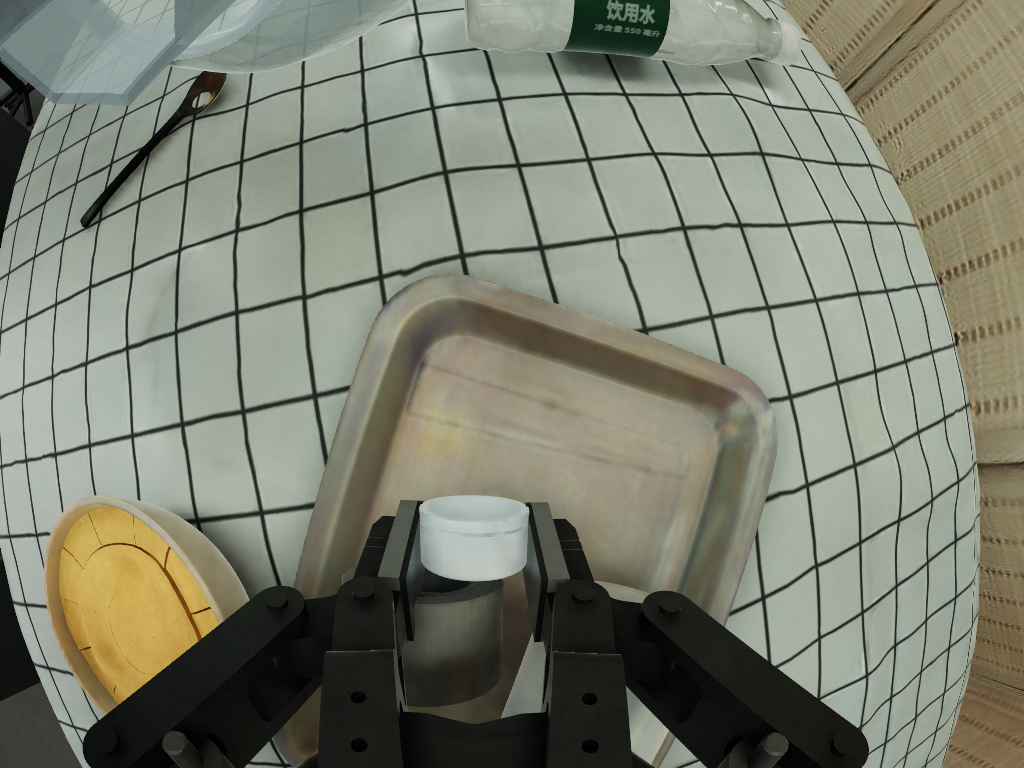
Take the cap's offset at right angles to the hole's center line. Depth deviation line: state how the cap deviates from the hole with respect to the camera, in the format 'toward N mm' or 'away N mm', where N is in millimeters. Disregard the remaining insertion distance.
toward 8.2 mm

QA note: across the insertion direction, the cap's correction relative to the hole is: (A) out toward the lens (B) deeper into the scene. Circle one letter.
B

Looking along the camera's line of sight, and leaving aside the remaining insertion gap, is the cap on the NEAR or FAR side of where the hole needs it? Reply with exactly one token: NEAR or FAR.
NEAR

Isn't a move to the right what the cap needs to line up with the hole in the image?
No

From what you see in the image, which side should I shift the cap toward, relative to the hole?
The left

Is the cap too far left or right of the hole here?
right

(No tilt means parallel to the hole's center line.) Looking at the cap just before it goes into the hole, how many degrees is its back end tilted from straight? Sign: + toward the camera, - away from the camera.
+6.4°

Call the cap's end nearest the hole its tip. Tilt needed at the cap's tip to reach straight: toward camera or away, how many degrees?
Toward, 6.4°

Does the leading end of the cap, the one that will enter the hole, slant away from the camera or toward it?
away
